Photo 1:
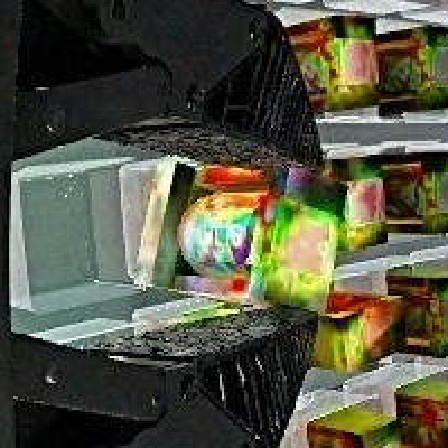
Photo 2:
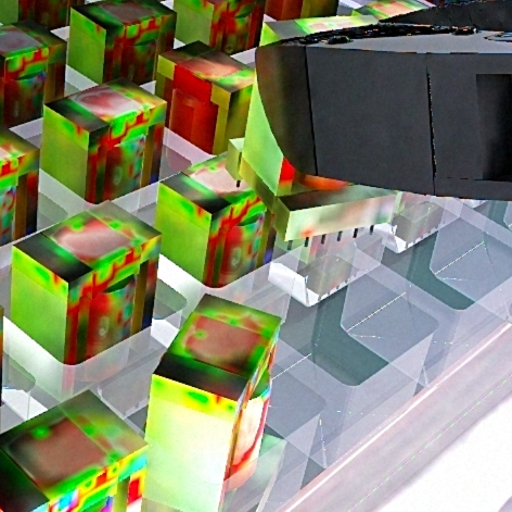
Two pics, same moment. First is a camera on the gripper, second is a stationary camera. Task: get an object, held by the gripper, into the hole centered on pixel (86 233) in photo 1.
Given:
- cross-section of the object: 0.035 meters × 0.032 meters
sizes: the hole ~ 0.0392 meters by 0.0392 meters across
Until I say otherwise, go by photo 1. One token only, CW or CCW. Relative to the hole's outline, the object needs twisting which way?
CCW
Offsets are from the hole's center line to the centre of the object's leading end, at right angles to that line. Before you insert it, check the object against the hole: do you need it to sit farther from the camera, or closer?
Closer
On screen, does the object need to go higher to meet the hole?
Yes
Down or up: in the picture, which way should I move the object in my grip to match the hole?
up
